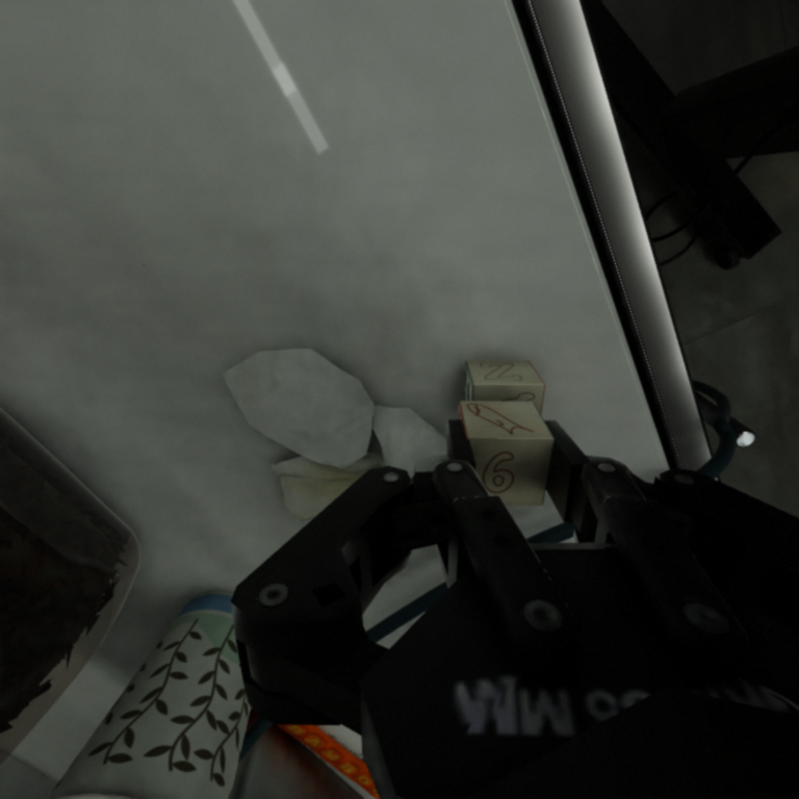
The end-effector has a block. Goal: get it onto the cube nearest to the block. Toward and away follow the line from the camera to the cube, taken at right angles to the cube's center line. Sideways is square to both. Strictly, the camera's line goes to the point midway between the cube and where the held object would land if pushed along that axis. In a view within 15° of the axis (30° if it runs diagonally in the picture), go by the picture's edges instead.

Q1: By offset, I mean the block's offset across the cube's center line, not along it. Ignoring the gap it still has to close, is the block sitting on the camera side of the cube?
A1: No
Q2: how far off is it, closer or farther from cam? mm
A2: farther, 1.3 mm
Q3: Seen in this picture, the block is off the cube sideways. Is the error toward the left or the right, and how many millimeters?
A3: Toward the left, 7.6 mm
